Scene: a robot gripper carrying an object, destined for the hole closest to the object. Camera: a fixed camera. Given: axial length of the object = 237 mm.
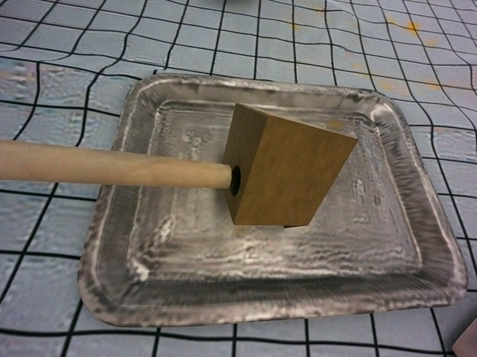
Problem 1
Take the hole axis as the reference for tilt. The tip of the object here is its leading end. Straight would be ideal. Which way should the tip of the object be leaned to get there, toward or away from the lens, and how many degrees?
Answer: Away from the lens, 4°
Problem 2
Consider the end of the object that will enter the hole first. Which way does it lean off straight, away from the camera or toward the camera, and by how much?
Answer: Toward the camera, 4°
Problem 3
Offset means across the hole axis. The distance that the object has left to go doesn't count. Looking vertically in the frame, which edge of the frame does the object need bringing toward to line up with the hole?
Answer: The bottom edge
